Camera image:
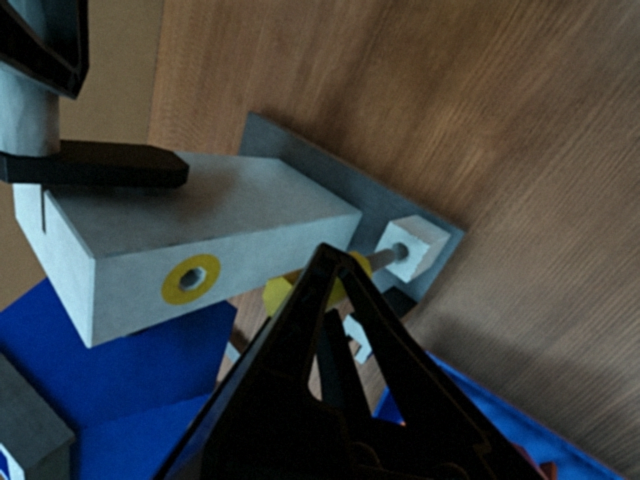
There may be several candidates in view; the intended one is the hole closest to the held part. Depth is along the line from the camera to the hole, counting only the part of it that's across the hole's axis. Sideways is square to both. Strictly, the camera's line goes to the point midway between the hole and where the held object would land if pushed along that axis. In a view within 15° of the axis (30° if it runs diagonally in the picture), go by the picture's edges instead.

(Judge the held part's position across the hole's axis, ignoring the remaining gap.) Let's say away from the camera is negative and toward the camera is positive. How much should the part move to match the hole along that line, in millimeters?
-1.7 mm
